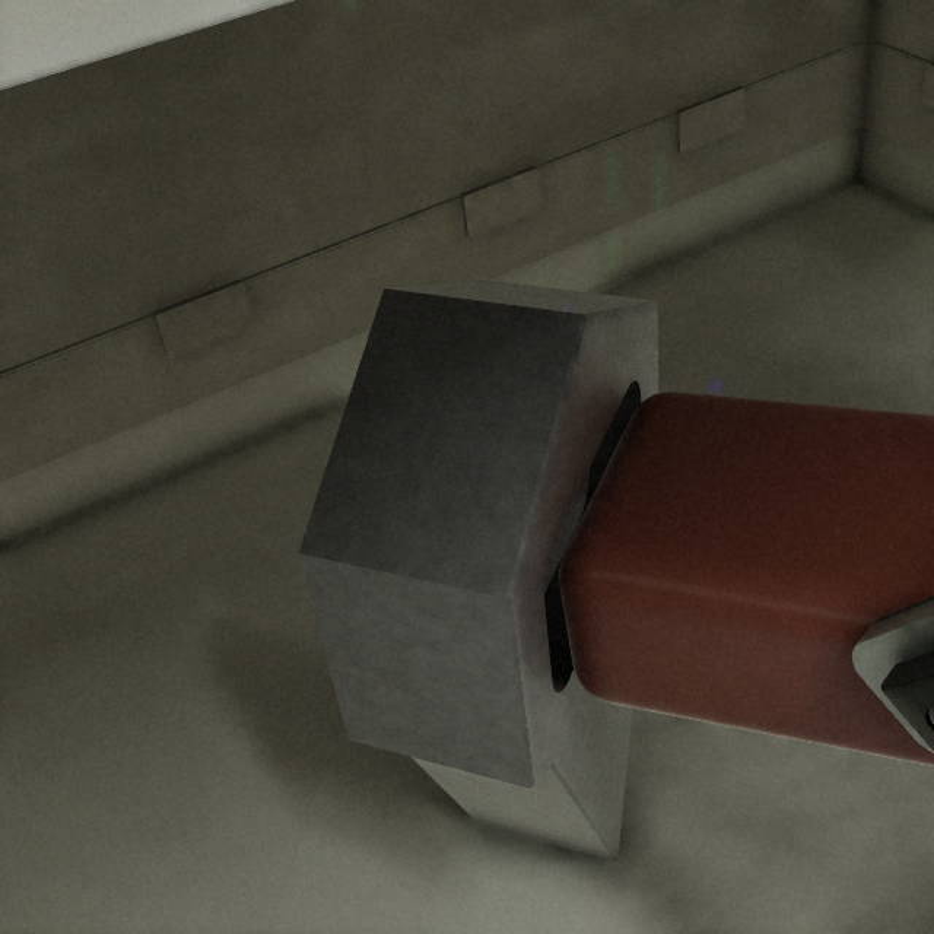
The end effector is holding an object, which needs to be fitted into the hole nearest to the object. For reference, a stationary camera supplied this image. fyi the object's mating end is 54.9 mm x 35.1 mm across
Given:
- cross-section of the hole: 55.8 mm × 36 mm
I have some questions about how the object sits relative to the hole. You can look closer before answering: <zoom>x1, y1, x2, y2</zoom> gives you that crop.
<zoom>364, 320, 934, 890</zoom>
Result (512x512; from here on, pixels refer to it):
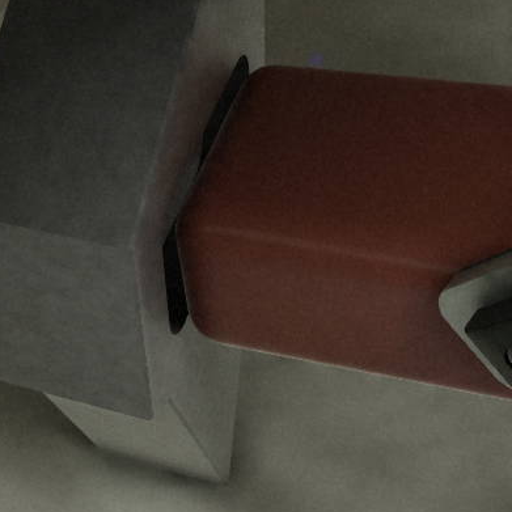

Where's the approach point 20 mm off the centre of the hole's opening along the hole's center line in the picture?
(309, 209)

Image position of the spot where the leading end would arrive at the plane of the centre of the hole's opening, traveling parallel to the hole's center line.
(211, 193)

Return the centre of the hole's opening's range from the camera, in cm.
23.4 cm

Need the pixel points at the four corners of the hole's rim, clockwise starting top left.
(248, 39), (251, 166), (172, 352), (159, 221)

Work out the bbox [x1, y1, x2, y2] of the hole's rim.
[159, 39, 251, 352]

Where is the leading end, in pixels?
(214, 194)

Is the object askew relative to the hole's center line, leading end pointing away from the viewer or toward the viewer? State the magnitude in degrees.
3.0° away

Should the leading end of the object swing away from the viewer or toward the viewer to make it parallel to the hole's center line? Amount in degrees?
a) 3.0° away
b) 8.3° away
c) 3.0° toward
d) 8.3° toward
c

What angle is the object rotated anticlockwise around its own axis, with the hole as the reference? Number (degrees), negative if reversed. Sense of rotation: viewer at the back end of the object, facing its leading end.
-0.9

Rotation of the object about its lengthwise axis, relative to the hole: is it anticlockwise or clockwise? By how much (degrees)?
0.9° clockwise

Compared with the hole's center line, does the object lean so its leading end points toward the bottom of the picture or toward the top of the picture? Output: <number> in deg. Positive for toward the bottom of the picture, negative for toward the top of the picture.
2.9

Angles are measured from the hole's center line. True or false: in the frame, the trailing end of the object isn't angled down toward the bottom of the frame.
True

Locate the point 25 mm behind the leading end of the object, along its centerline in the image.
(338, 211)

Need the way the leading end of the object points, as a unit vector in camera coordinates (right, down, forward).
[-0.91, -0.11, 0.40]

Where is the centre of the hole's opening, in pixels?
(211, 190)

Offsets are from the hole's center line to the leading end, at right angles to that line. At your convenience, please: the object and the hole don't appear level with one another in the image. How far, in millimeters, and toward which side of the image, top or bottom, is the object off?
Toward the bottom, 0.6 mm

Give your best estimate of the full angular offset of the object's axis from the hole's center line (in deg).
4.1
